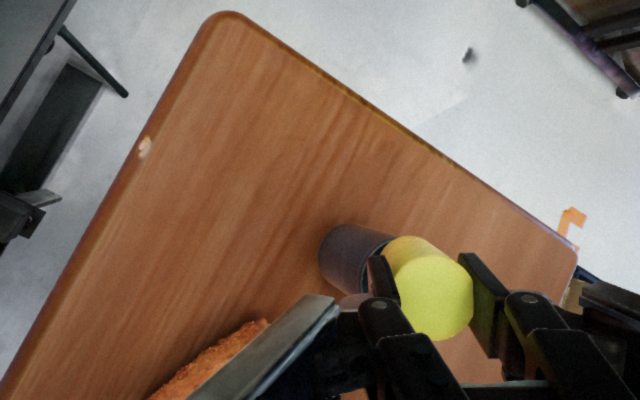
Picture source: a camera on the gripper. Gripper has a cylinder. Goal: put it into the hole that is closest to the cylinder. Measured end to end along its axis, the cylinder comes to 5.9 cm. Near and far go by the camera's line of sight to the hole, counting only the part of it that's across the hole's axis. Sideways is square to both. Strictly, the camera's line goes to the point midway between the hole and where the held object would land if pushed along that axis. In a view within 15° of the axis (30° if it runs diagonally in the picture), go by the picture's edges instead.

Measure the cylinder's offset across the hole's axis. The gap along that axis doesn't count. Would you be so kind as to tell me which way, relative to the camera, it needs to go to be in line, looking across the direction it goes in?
Away from the camera

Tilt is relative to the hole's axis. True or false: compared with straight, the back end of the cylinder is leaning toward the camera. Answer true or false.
true

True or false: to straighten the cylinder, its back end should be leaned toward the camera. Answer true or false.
false

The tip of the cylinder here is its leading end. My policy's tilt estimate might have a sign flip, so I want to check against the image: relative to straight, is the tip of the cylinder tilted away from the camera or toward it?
The tip is tilted away from the camera.

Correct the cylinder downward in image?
Yes

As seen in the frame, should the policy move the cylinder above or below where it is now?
Below

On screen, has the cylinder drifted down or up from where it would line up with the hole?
Up
